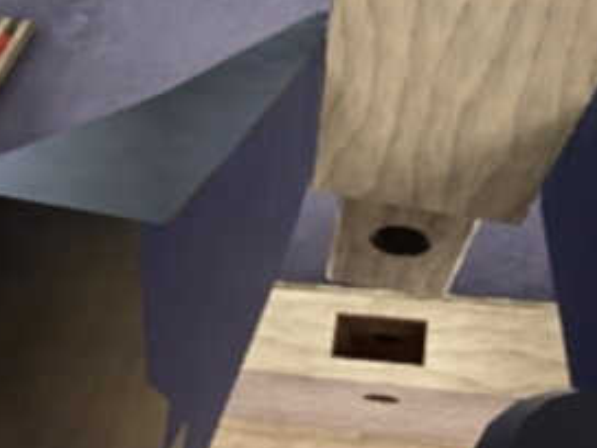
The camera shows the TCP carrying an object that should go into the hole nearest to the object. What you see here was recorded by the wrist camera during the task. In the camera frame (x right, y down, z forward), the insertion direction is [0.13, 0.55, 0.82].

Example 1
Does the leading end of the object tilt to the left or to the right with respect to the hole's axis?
Left
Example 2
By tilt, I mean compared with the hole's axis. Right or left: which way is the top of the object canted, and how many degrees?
Right, 13.6 degrees
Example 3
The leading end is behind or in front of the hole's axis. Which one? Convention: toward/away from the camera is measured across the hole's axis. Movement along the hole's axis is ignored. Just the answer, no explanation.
In front
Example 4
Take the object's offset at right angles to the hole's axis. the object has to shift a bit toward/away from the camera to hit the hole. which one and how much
away, 7.9 mm
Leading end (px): (387, 267)
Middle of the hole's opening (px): (379, 338)
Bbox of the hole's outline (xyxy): [331, 313, 426, 365]
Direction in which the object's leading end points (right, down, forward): [-0.10, 0.61, 0.79]
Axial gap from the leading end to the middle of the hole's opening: 60.9 mm
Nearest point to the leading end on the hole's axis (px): (347, 238)
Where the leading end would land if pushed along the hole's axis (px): (409, 362)
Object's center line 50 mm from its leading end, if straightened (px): (353, 119)
